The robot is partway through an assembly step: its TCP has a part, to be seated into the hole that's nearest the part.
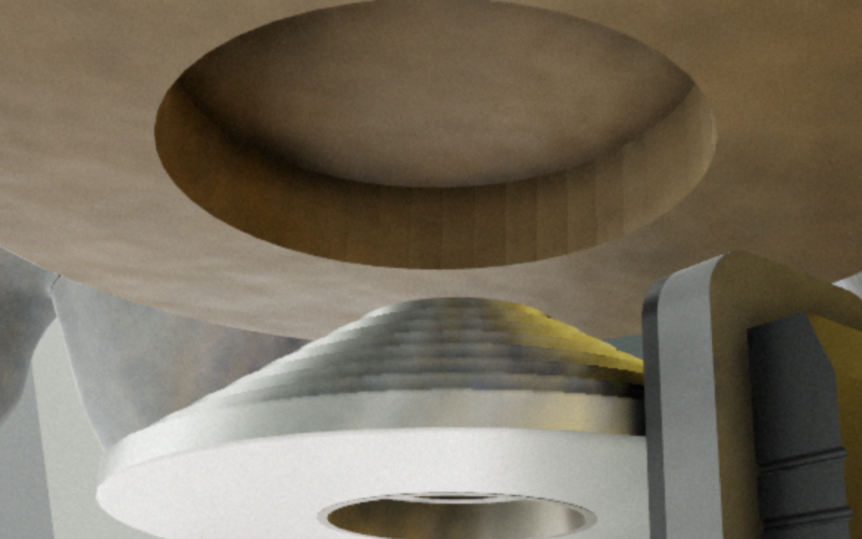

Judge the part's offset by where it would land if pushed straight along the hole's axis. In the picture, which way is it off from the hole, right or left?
right
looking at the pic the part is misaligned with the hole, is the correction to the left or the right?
to the left
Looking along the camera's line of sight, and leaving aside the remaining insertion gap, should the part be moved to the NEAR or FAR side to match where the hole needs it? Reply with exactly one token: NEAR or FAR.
NEAR
